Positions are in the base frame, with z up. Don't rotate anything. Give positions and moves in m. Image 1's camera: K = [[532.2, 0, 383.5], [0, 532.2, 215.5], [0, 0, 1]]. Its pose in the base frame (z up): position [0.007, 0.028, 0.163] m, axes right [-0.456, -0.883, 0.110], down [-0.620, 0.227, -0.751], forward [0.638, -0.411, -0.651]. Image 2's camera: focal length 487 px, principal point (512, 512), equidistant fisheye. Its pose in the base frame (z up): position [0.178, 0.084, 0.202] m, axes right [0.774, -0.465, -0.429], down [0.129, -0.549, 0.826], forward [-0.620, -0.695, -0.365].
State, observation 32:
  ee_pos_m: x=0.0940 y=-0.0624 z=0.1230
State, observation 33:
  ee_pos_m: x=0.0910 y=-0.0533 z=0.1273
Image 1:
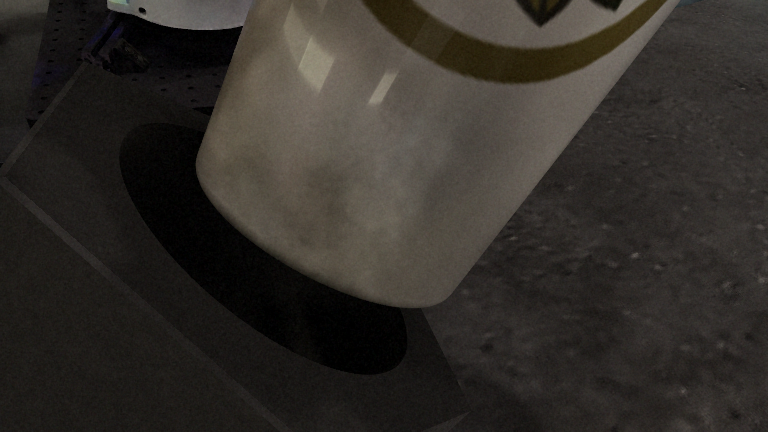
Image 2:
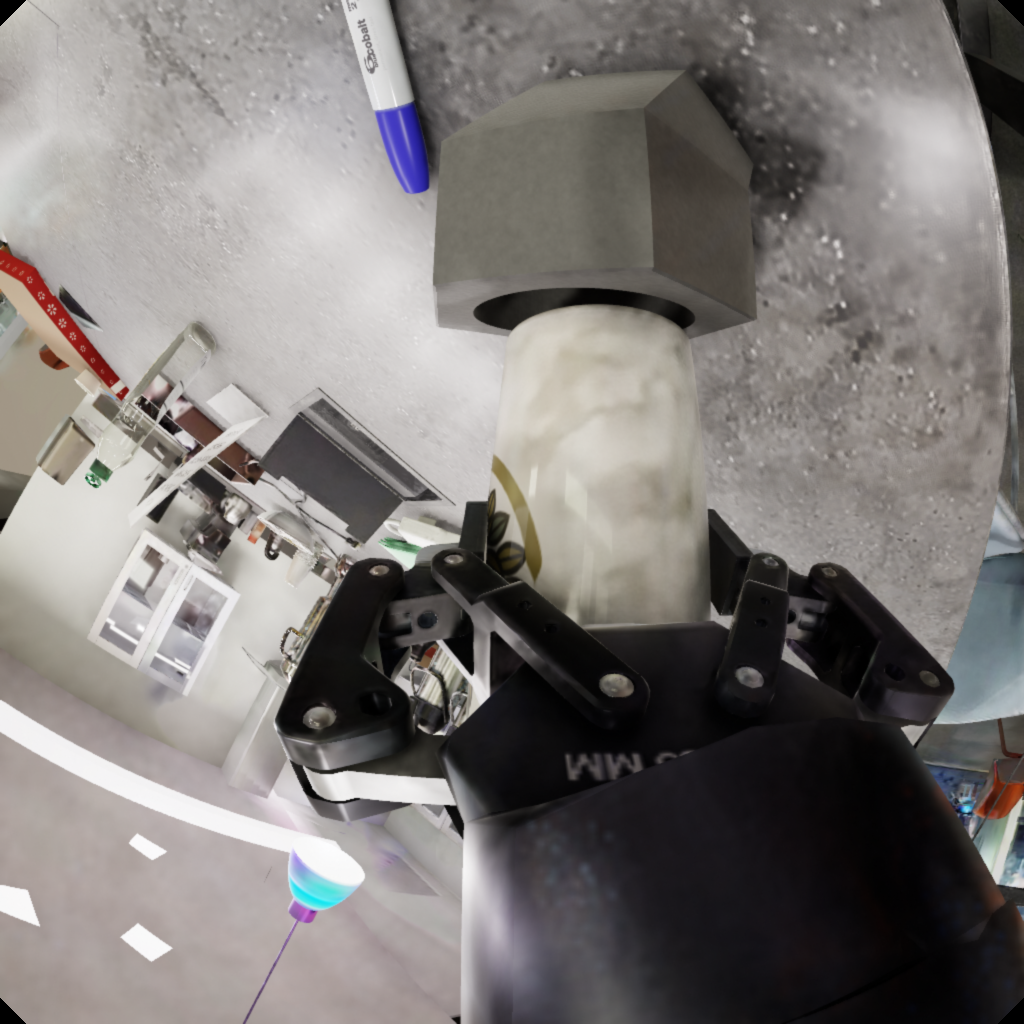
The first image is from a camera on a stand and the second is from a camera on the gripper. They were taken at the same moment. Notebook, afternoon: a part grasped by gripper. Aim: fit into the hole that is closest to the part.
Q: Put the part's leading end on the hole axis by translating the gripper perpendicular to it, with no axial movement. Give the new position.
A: x=0.0904 y=-0.0466 z=0.1331
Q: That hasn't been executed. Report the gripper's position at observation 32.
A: x=0.0940 y=-0.0624 z=0.1230
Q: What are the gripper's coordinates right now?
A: x=0.0910 y=-0.0533 z=0.1273
